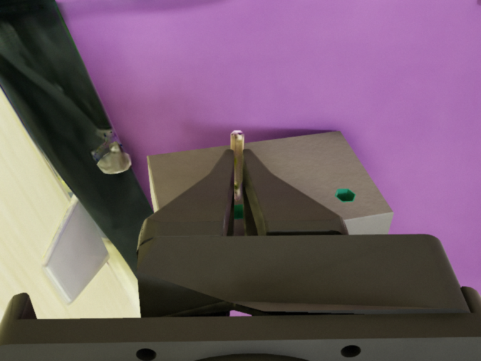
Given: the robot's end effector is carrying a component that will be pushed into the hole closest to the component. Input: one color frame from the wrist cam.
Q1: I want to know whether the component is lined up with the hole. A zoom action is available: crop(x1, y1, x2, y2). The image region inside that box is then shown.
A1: crop(180, 130, 290, 240)
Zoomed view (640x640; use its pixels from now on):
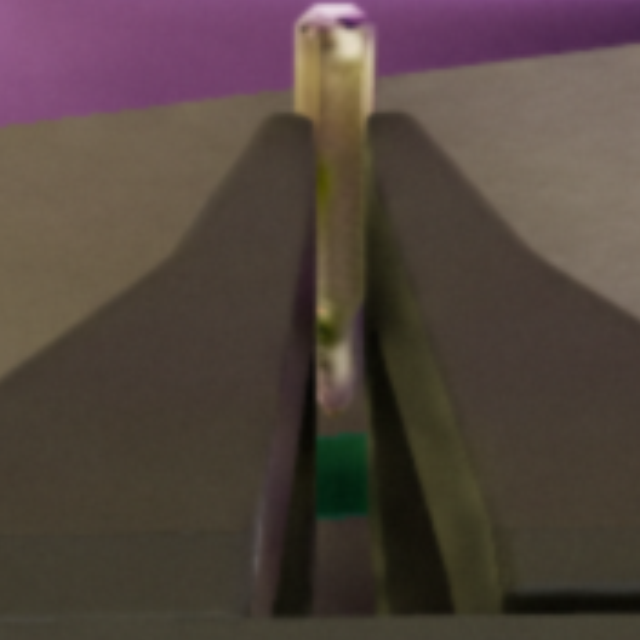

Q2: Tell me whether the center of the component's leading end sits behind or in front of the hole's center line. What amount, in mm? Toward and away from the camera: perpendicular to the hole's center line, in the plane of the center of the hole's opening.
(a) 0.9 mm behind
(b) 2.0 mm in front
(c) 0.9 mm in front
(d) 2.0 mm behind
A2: d

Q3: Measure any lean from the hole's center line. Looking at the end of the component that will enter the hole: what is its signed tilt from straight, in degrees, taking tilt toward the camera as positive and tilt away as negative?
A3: 7°

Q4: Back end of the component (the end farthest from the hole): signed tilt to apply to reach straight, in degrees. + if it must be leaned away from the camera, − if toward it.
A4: -7°

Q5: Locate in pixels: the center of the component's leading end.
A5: (334, 411)

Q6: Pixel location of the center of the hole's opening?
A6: (341, 475)

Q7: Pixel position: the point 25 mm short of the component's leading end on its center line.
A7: (335, 80)

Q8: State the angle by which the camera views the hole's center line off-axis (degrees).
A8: 46°

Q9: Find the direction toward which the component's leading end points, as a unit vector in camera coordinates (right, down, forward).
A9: [-0.01, 0.84, 0.55]

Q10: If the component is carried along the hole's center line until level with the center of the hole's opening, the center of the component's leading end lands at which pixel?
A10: (333, 454)

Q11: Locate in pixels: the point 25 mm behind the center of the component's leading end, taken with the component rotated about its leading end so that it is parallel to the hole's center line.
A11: (344, 109)

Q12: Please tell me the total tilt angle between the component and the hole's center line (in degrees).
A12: 8°

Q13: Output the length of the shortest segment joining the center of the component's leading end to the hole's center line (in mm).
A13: 2.1 mm
